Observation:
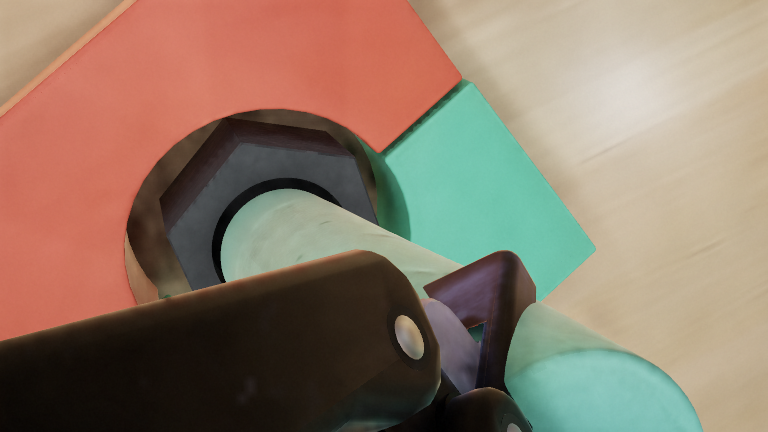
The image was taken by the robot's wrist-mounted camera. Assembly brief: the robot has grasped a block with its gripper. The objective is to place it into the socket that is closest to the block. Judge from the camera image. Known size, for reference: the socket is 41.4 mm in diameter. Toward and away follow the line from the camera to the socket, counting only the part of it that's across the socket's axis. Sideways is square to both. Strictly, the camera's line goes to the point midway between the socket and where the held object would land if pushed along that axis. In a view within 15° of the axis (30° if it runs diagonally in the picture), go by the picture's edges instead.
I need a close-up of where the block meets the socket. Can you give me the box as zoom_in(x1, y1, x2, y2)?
zoom_in(200, 90, 430, 320)
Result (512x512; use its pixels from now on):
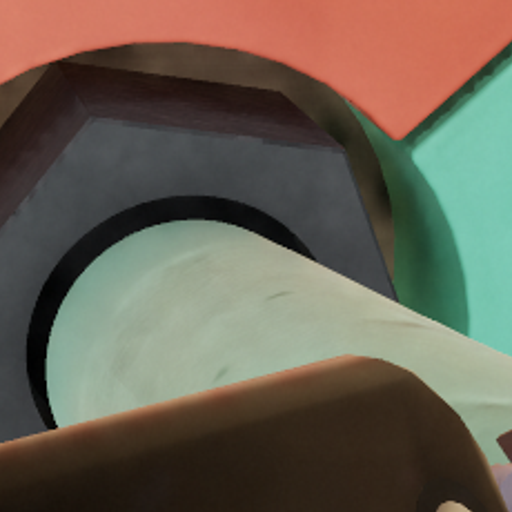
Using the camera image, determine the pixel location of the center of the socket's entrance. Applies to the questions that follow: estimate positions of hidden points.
x=185, y=347
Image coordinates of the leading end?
x=189, y=362
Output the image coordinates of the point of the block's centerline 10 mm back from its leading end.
x=207, y=377
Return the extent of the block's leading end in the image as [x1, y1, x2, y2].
[45, 219, 326, 502]
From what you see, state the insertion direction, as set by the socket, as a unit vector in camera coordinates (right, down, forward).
[-0.30, -0.30, 0.91]
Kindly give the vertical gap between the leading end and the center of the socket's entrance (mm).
5.6
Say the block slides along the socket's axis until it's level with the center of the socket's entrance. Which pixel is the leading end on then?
x=181, y=348
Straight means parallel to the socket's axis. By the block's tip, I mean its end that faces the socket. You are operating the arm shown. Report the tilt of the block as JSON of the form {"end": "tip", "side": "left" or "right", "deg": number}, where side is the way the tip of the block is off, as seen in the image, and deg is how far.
{"end": "tip", "side": "left", "deg": 6}
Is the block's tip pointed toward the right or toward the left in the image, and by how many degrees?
Toward the left, 6°
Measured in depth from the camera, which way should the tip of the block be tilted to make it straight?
Toward the camera
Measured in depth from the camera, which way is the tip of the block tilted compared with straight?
Away from the camera
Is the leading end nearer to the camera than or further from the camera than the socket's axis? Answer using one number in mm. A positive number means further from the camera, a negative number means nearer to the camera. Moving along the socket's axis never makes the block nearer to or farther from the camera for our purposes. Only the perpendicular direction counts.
-0.3
